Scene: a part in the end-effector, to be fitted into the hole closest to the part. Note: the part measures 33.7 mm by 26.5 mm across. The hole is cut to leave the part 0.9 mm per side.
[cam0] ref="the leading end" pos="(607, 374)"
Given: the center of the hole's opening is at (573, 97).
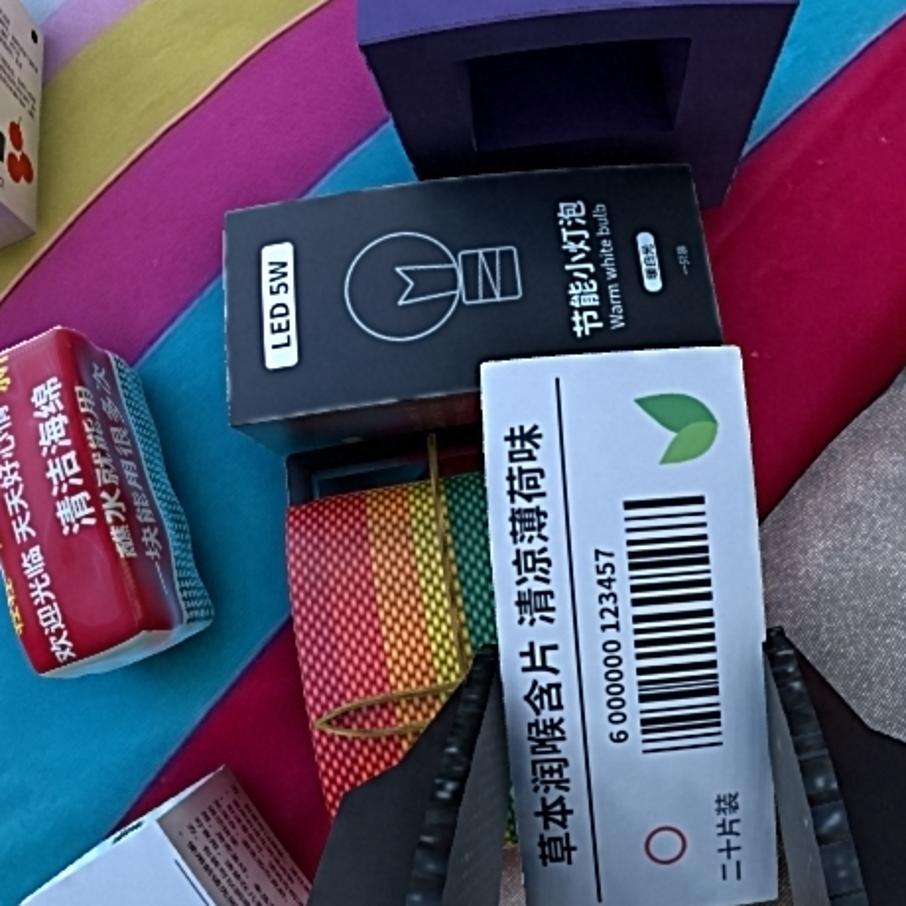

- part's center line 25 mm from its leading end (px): (621, 550)
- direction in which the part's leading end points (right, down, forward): [-0.08, -0.99, 0.06]
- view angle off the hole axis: 56 deg

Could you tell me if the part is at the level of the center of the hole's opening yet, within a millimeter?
no
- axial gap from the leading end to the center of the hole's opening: 46.8 mm
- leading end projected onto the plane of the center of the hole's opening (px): (569, 99)

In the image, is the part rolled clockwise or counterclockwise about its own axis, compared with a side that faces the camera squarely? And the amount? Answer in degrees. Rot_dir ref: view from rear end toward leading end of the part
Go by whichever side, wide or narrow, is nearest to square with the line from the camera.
3 deg clockwise

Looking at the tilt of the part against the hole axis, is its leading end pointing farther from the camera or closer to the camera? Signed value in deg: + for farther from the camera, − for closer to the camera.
1

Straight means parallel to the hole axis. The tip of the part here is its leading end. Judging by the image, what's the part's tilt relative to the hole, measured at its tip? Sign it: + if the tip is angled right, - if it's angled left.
3°

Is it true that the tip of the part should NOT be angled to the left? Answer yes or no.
no

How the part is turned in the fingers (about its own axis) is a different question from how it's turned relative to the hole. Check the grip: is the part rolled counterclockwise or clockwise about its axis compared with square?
clockwise

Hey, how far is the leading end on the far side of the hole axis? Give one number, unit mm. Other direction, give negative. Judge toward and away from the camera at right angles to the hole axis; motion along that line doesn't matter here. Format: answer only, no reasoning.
0.5
